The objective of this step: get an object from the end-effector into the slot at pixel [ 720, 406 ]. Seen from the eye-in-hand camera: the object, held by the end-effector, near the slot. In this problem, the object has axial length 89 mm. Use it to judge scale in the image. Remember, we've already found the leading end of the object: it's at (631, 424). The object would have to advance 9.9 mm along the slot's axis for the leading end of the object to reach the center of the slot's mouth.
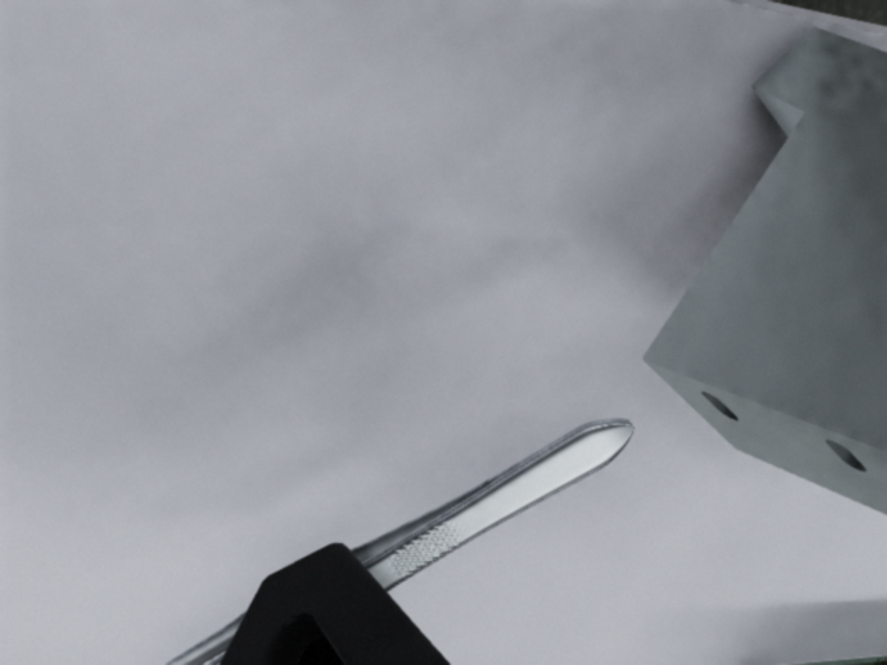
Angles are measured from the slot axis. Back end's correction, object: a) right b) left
a
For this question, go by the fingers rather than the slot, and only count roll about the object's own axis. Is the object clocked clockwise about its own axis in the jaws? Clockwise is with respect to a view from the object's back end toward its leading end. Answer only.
No
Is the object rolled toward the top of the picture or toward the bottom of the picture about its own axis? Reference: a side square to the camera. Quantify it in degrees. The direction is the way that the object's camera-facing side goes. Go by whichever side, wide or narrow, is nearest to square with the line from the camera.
Down, 31.4°
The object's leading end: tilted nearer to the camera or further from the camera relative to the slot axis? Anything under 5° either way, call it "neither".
neither
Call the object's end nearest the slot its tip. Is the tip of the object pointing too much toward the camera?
Yes
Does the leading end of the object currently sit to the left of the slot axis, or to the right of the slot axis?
Left
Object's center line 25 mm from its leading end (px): (490, 504)
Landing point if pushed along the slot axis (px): (666, 371)
